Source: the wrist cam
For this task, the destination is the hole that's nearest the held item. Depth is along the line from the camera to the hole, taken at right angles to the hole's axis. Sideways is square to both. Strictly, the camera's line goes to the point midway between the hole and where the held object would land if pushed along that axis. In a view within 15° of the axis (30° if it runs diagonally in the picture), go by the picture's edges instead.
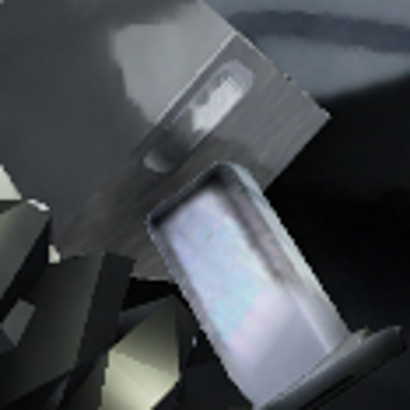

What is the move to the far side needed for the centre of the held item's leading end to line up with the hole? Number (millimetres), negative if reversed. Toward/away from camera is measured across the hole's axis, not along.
+3.3
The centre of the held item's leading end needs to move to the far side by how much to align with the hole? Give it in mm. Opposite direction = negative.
+3.3
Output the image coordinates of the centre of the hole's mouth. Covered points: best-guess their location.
(196, 122)
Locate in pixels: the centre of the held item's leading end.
(191, 188)
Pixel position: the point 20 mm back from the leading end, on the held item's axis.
(249, 286)
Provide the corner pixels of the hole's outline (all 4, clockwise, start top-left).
(225, 65), (250, 84), (170, 175), (138, 163)
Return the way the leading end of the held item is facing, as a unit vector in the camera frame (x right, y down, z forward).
[-0.50, -0.78, 0.38]
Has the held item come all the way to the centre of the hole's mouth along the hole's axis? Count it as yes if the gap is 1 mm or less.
no
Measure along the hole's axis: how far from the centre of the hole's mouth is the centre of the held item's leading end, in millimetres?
9.6 mm
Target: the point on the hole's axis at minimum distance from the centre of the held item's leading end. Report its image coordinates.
(231, 156)
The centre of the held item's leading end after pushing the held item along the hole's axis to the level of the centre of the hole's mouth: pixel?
(156, 153)
